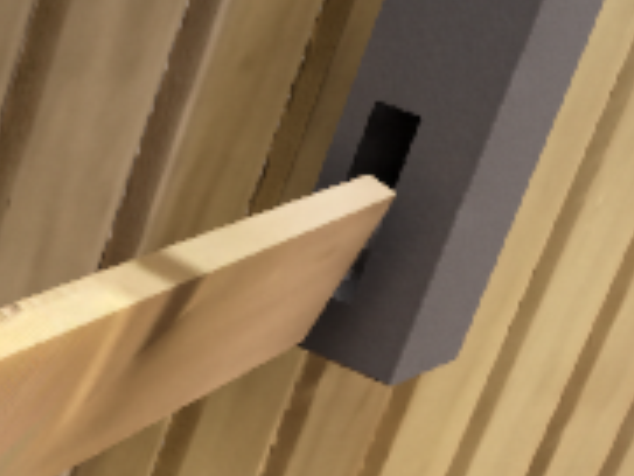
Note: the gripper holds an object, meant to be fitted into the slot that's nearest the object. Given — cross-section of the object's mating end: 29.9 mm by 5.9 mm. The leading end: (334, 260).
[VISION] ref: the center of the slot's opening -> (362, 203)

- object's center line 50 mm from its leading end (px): (189, 327)
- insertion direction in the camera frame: [0.49, -0.15, 0.86]
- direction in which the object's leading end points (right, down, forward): [0.55, -0.27, 0.79]
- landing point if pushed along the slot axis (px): (342, 258)
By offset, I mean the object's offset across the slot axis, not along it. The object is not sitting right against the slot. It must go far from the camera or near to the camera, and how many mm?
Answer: Near to the camera, by 4.3 mm.
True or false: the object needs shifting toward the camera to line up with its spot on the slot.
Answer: True
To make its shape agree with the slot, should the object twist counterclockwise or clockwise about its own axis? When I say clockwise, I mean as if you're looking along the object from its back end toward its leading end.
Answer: counterclockwise
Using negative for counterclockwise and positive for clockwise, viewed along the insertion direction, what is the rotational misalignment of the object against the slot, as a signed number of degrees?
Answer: +14°
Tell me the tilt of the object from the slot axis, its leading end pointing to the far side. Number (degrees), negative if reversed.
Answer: -5
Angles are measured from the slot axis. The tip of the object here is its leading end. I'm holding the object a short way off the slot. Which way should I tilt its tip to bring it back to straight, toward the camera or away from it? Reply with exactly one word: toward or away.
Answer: away
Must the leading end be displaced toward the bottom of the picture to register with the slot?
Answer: no
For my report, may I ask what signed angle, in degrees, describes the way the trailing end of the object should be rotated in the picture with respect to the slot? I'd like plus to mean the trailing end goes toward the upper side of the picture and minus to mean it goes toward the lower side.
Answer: +7°
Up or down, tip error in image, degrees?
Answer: Up 7°
